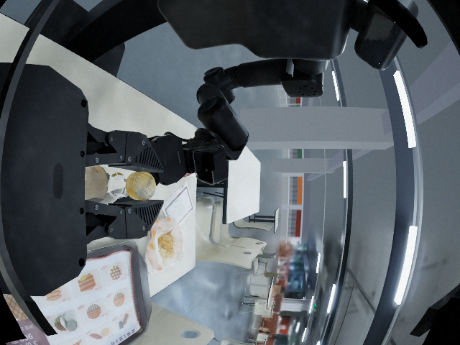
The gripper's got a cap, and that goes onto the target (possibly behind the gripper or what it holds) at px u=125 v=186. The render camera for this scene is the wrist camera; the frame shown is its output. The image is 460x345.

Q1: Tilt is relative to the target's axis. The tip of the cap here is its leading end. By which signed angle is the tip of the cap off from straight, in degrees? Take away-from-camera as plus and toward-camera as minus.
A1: +12°
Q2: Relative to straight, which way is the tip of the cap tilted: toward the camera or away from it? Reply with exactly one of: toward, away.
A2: away
